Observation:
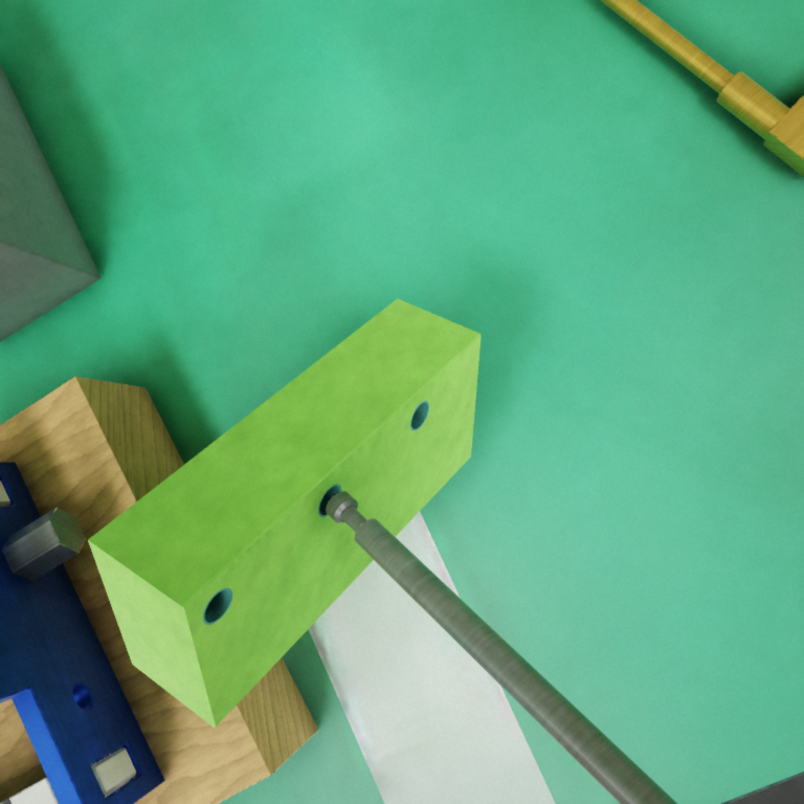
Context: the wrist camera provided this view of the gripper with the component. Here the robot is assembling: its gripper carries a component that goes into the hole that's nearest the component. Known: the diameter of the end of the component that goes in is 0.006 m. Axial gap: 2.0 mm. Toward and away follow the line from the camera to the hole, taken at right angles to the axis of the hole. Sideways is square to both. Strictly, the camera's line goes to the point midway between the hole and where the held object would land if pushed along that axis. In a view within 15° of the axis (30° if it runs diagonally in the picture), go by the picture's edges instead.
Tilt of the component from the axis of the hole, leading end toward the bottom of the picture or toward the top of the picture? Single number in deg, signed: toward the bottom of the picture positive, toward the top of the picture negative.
-12
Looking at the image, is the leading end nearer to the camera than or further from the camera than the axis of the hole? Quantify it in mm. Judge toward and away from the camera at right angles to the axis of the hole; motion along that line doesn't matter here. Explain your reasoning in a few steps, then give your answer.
Leading end at (335, 501), hole at (330, 500)
Gap along the axis ≈ 2.0 mm
Pushed straight in, it lands at (327, 496)
Its miss has a component of 3.8 px nearer to the camera
Scale that way ≈ 2.24 px/mm
Offset = 3.8 / 2.24 = 1.7 mm
Answer: 1.7 mm nearer
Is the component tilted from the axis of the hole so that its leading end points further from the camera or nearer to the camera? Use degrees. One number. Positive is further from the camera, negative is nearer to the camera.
8
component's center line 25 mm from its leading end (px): (415, 578)
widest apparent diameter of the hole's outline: 33 px
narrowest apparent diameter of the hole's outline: 15 px
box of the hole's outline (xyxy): [319, 486, 340, 515]
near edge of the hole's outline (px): (323, 496)
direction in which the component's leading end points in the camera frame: [-0.64, -0.51, 0.58]
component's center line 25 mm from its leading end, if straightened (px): (437, 559)
